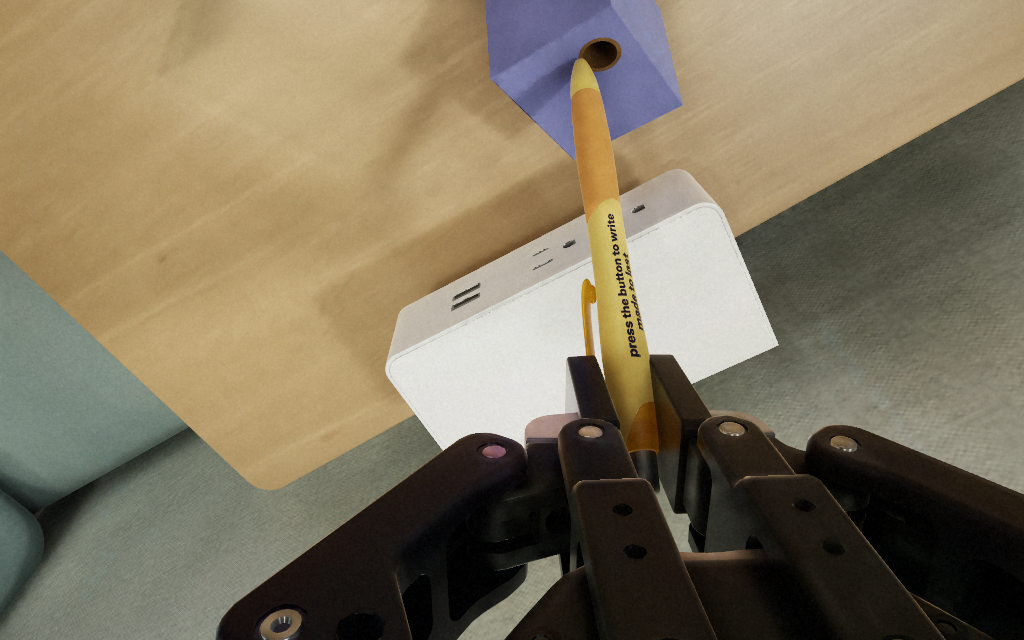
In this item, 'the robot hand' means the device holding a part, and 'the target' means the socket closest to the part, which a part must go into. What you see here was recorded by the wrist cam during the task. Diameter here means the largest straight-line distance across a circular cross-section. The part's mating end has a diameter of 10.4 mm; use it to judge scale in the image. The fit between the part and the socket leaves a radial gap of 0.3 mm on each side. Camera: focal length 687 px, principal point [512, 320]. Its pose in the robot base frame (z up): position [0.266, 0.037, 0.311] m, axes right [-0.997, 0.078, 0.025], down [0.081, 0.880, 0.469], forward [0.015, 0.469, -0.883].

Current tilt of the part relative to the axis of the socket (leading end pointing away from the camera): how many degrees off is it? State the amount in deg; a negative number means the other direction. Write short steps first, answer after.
If it were straight, the part would be seen about 43° from end-on
It's seen about 42° from end-on
Its back end leans 43 - 42 = 1° closer to the camera, so its leading end points farther from the camera
So: +1
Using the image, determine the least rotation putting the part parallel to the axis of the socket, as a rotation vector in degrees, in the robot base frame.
[-2, 0, 0]
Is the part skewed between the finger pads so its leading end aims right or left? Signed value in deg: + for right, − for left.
-2
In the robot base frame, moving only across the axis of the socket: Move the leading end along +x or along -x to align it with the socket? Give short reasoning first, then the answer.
Move right ≈ 6.5 mm, along [-0.98, -0.14, 0.10]
Move farther from the camera ≈ 0.5 mm, along [-0.18, 0.81, -0.57]
x: 6.5 × -0.98 + 0.5 × -0.18 = -6.5 mm
So: -x
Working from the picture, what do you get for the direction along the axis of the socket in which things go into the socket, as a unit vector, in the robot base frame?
[0.00, -0.58, -0.82]
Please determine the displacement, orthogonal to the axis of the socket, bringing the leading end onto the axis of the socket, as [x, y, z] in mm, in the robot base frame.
[-6.5, -0.5, 0.3]
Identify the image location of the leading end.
[580, 63]
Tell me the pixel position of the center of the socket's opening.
[599, 55]
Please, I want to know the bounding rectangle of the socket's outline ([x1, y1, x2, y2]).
[582, 40, 617, 68]
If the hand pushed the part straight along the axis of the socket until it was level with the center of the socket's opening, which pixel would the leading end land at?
[579, 58]
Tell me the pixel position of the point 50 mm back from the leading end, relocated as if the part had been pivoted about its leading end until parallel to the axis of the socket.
[599, 188]
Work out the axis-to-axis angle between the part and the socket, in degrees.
2°
